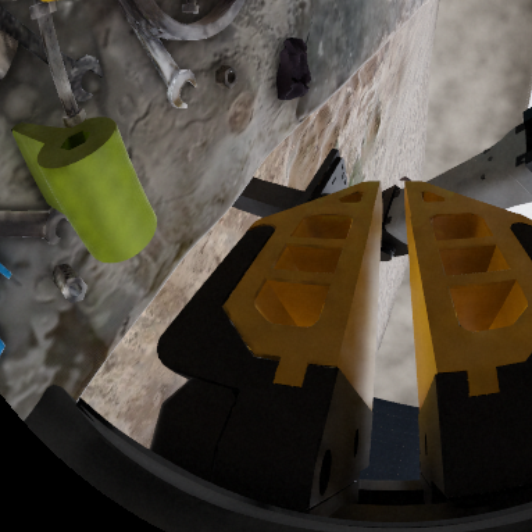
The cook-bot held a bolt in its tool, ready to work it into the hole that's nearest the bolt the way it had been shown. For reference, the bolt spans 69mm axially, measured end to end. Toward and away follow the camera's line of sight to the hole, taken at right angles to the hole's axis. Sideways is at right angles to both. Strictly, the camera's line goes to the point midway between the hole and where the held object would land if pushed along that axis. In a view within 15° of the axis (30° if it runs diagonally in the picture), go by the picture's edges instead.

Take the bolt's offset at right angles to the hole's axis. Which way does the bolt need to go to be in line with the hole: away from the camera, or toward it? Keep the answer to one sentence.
It needs to go toward the camera.
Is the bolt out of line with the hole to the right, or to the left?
right
